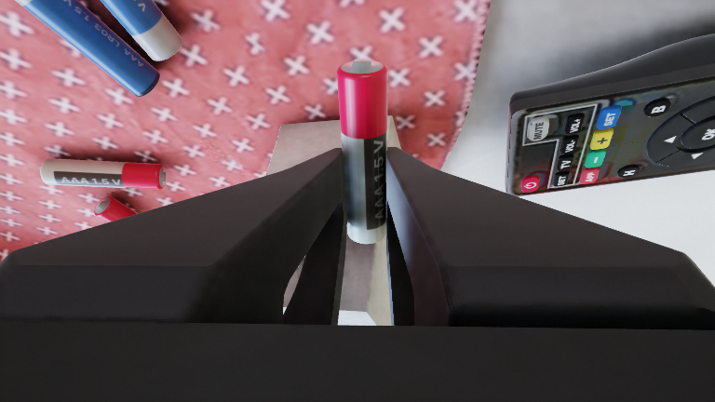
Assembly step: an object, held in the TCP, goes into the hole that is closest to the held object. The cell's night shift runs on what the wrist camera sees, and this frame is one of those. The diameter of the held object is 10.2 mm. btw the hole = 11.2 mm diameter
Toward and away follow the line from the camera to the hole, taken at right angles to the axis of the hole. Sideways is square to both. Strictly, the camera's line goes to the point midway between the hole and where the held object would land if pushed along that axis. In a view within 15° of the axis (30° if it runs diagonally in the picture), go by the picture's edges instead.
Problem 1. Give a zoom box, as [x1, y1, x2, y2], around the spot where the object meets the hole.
[280, 80, 560, 360]
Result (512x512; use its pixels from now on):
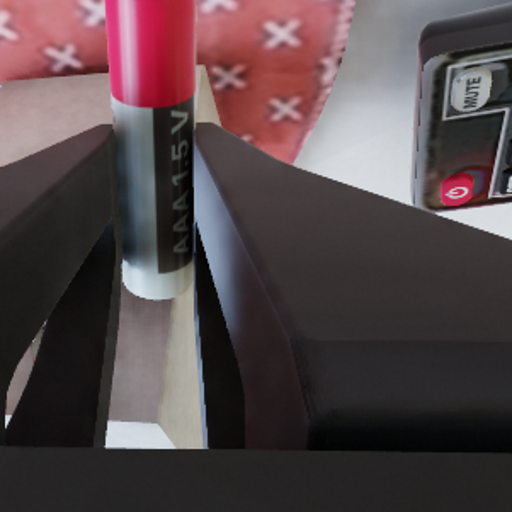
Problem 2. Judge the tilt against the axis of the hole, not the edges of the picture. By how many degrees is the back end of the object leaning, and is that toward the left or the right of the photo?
21°, toward the right.
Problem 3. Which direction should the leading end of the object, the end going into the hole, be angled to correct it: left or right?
right
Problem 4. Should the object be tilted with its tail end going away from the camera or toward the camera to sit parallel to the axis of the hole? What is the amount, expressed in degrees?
13 degrees toward
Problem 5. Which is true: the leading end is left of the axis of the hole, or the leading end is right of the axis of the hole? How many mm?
16.9 mm right
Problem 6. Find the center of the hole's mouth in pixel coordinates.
(65, 347)
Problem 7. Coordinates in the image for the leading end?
(159, 279)
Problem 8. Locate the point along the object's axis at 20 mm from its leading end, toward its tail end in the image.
(155, 157)
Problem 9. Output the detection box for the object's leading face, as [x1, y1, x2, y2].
[123, 256, 195, 303]
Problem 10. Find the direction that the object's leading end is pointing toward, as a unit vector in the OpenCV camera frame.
[0.04, 0.82, 0.58]
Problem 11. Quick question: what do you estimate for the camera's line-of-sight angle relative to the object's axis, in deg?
50
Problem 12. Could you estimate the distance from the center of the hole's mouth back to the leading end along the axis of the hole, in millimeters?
8.7
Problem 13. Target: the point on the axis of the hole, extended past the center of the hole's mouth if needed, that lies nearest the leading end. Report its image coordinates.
(45, 323)
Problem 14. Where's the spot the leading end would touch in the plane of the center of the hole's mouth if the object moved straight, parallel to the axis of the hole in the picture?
(172, 306)
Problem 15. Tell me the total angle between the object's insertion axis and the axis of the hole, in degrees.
25
